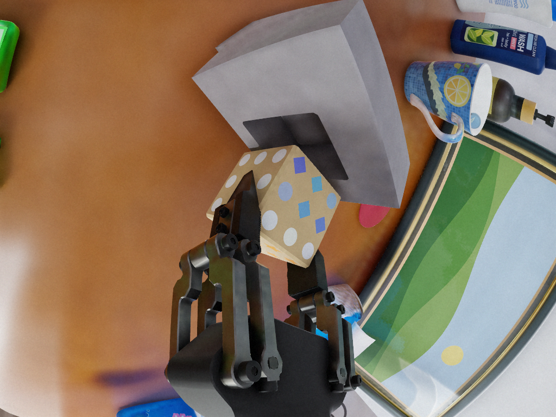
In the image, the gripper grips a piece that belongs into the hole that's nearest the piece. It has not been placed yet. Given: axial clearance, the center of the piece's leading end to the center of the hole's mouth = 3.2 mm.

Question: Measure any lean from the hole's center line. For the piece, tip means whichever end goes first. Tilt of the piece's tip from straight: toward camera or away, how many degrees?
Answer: Toward, 3.8°
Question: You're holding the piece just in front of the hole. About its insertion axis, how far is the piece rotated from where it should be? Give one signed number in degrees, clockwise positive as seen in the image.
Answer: -10.0°
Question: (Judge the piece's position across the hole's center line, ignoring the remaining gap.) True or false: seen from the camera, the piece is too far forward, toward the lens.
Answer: False
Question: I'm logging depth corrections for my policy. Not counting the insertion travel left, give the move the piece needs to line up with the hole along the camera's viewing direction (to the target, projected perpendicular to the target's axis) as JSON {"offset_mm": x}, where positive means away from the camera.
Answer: {"offset_mm": -21.4}
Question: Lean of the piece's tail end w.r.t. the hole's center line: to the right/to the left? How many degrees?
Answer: left, 1.0 deg
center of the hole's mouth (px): (295, 150)
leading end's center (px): (292, 172)
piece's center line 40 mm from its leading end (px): (264, 224)
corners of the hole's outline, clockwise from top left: (241, 121), (316, 112), (349, 180), (282, 175)
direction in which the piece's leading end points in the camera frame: [0.45, -0.84, 0.30]
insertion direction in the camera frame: [0.43, -0.83, 0.36]
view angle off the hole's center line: 55.9 deg
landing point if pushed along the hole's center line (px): (294, 169)
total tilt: 3.9 deg
